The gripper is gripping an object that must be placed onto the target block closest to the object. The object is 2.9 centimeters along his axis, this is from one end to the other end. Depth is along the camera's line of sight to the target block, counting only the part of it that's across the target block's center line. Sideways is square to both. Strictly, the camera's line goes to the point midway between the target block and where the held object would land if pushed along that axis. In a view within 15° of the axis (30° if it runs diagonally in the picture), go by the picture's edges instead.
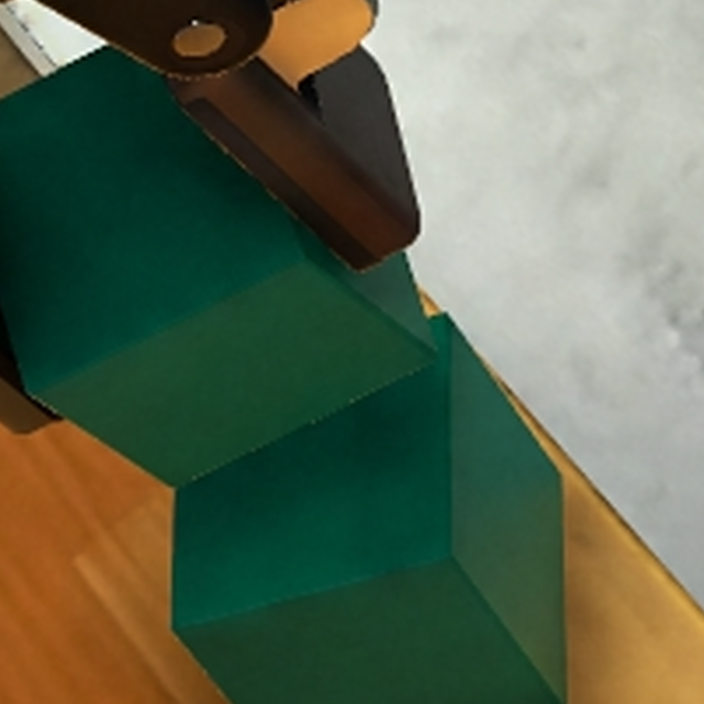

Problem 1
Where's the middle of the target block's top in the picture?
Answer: [308, 467]
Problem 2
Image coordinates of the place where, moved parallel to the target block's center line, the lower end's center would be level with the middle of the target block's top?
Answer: [353, 414]
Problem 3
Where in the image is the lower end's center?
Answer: [264, 293]
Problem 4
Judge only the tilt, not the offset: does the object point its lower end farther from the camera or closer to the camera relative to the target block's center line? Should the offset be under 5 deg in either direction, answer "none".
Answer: Farther
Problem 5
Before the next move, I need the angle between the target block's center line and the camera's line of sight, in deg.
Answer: 43.8 deg
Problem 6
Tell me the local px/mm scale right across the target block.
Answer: 10.5
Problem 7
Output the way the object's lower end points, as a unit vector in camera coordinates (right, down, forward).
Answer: [0.43, 0.32, 0.84]
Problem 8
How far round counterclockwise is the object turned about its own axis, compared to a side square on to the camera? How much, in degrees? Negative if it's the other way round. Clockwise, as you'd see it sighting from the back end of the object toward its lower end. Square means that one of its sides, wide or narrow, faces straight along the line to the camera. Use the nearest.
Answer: -31.5
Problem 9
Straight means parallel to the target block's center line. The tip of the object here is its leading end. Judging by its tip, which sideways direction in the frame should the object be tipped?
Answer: Left
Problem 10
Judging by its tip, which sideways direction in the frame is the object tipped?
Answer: Right
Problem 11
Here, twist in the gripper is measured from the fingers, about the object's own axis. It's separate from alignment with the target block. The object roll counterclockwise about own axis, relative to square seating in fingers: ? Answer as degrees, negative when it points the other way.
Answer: 0.6
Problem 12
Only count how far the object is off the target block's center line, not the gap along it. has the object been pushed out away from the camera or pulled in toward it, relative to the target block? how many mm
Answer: pushed out away from the camera, 2.2 mm
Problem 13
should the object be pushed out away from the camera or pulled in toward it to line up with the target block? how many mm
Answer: pulled in toward the camera, 2.2 mm
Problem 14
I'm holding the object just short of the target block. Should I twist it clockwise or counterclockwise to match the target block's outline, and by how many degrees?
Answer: Clockwise, 10.1 degrees.
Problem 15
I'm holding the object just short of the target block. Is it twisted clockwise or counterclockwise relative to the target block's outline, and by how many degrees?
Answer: Counterclockwise, 10.1 degrees.
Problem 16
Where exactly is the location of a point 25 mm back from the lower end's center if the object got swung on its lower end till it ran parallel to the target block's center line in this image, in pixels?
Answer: [147, 135]
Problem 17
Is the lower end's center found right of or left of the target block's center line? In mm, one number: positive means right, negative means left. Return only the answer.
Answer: 6.5
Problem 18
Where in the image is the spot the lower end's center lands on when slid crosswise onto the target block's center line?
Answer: [218, 348]
